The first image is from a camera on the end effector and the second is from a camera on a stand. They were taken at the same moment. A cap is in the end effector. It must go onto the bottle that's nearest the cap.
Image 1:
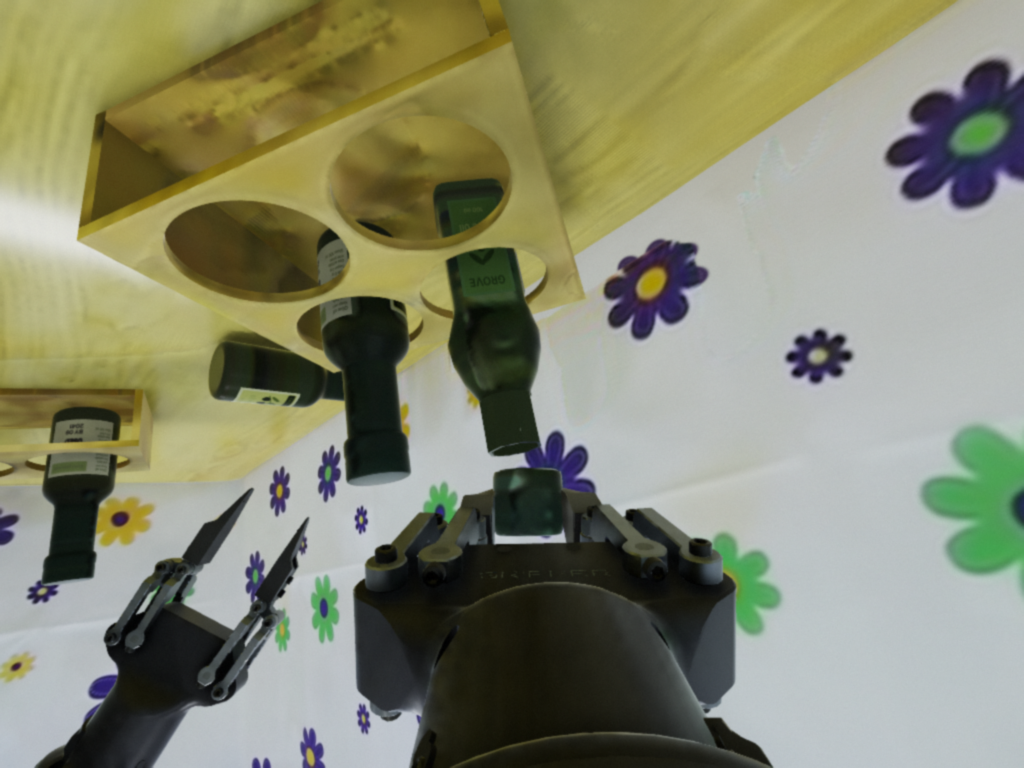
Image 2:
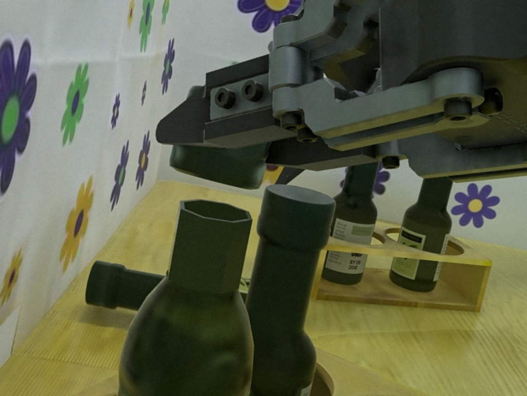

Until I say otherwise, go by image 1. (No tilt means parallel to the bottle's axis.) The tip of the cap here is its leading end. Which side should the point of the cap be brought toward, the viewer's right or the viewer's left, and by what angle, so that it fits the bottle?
The viewer's left, 10°

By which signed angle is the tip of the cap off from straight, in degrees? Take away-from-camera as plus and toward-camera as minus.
-4°

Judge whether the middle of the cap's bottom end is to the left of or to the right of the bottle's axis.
right

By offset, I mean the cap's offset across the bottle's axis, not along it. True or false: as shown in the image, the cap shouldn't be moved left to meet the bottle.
False
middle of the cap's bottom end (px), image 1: [527, 470]
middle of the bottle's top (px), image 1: [515, 449]
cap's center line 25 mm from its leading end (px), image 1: [528, 526]
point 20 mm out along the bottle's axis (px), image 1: [523, 491]
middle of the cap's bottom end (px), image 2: [213, 179]
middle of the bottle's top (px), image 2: [215, 210]
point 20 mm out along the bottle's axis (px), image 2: [226, 153]
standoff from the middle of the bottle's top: 10.8 mm
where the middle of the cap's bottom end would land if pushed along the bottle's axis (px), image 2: [208, 210]
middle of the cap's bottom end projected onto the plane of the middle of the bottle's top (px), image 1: [522, 447]
